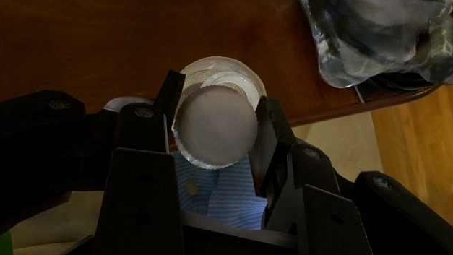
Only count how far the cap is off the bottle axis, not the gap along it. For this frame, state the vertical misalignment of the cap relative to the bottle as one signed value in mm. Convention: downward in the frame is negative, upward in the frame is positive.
-13 mm
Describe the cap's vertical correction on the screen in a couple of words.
Move it up
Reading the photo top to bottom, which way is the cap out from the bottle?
Toward the bottom
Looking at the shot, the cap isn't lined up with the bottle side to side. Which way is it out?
Left
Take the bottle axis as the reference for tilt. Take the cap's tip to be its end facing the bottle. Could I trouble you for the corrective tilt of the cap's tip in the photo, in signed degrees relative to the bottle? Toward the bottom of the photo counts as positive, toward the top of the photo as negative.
-11°
